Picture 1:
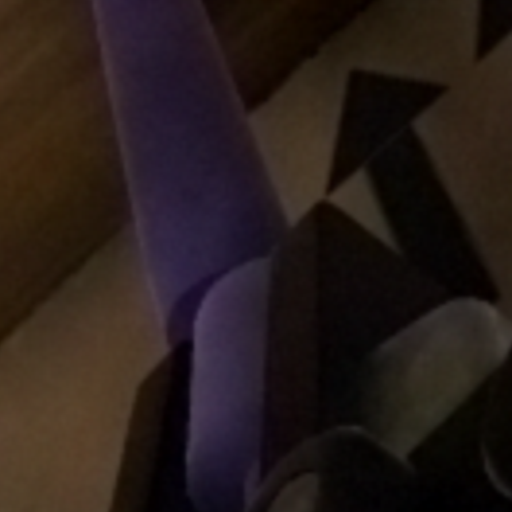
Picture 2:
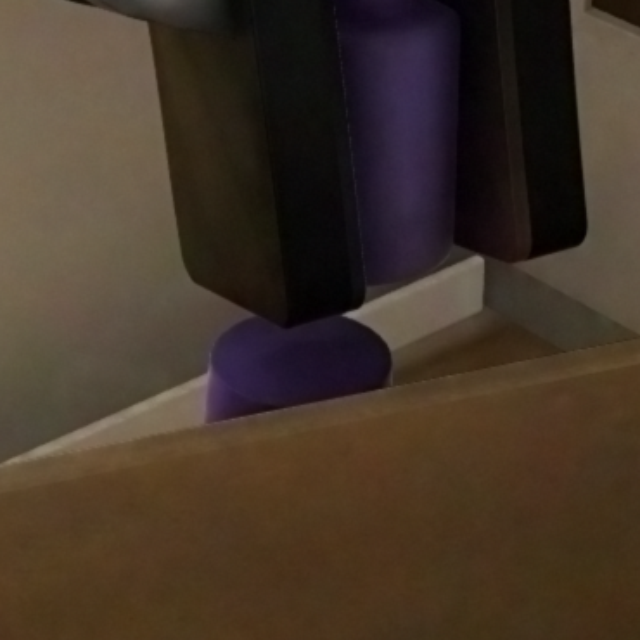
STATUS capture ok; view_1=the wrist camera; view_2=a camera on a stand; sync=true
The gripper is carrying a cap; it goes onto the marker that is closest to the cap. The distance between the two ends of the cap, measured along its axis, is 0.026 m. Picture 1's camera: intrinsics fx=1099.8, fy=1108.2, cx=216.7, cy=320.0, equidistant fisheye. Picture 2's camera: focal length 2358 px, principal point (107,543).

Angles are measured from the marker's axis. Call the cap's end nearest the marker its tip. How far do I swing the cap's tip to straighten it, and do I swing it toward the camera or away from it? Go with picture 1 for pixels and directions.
6°, toward the camera
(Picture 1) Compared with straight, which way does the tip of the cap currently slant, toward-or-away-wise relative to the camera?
Away from the camera
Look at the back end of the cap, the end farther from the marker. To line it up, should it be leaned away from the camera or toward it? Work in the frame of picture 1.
Away
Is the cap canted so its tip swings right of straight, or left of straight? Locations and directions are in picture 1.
Right
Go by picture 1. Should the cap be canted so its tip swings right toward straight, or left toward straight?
Left
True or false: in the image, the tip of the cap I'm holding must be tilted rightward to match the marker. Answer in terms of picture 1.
False
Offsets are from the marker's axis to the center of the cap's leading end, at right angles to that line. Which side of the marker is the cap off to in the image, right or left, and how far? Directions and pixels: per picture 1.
Right, 3.7 mm
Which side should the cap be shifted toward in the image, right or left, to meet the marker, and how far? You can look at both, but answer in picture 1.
Left, 3.7 mm
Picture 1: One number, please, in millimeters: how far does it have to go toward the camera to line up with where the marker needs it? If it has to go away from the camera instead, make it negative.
-5.9 mm
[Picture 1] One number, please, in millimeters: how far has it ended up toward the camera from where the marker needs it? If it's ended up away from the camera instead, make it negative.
+5.9 mm
